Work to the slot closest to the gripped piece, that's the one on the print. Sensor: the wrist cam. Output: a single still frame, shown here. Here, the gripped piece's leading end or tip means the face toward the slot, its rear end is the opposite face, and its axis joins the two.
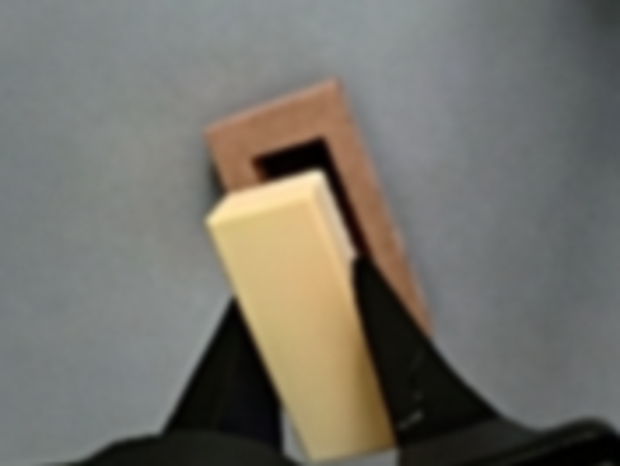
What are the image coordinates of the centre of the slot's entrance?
(322, 233)

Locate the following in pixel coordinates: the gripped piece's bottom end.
(322, 301)

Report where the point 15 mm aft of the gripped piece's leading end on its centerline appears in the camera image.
(316, 327)

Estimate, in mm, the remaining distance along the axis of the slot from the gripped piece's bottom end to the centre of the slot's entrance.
Hard to tell at this size: about 80 to 107 mm. A closer look would settle it.

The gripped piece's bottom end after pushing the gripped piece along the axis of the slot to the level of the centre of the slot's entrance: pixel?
(346, 202)

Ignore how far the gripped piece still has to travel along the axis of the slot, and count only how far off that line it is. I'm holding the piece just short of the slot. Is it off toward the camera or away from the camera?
It's off toward the camera.

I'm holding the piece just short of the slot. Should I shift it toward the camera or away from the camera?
I should shift it away from the camera.

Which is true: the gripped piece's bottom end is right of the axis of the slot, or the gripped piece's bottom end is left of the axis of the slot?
Right

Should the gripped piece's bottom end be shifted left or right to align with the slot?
Left

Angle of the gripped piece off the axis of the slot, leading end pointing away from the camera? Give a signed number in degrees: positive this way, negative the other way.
2
